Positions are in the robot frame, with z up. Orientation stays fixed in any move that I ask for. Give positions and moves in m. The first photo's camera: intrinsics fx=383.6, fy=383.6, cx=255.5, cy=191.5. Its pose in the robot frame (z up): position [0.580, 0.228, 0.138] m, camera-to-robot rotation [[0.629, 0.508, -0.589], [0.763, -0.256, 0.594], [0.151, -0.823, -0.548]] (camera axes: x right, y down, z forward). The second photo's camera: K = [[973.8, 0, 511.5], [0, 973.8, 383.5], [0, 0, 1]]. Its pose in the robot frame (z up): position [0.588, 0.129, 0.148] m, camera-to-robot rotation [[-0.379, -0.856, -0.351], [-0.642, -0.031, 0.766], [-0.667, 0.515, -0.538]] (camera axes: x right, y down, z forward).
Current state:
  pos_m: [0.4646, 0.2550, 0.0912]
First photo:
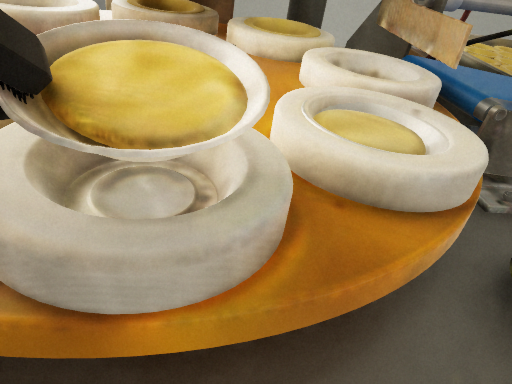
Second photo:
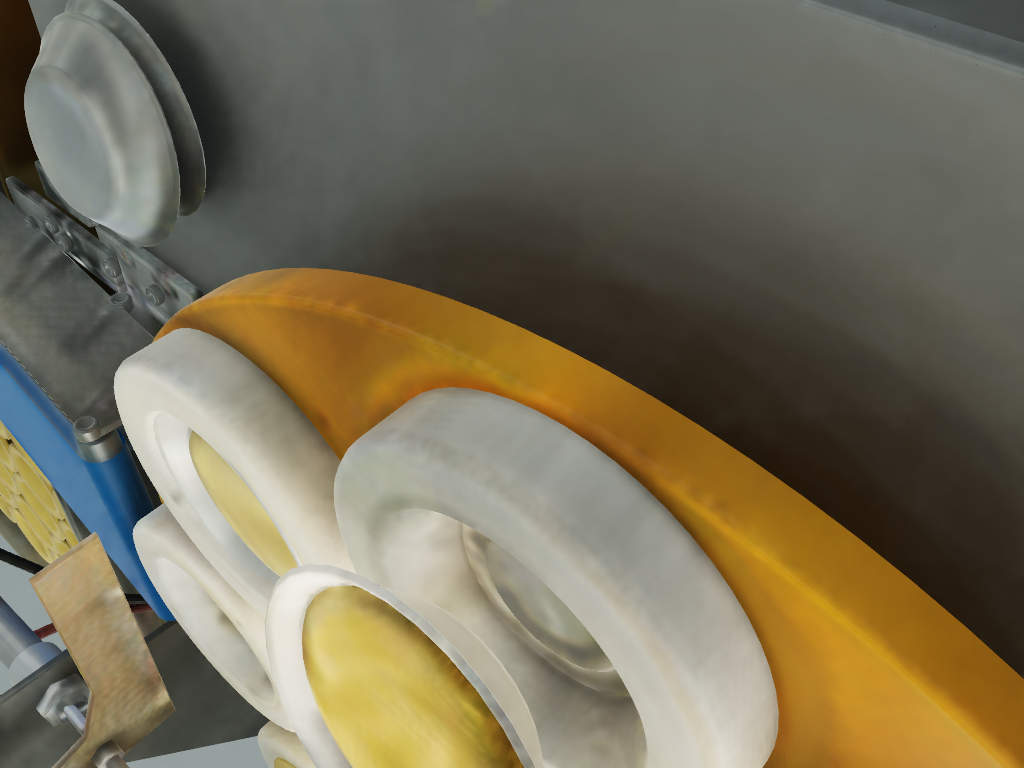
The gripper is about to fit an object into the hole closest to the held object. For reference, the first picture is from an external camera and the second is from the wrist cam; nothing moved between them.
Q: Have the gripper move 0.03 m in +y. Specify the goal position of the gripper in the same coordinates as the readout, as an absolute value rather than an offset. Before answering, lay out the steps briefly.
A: Now at [0.4646, 0.2550, 0.0912]
Move by [0.0000, 0.0300, 0.0000]
x: 0.4646 + 0.0000 = 0.4646
y: 0.2550 + 0.0300 = 0.2850
z: 0.0912 + 0.0000 = 0.0912
Final answer: [0.4646, 0.2850, 0.0912]
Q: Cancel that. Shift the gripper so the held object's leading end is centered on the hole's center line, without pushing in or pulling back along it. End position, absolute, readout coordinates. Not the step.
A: [0.4632, 0.2546, 0.0912]
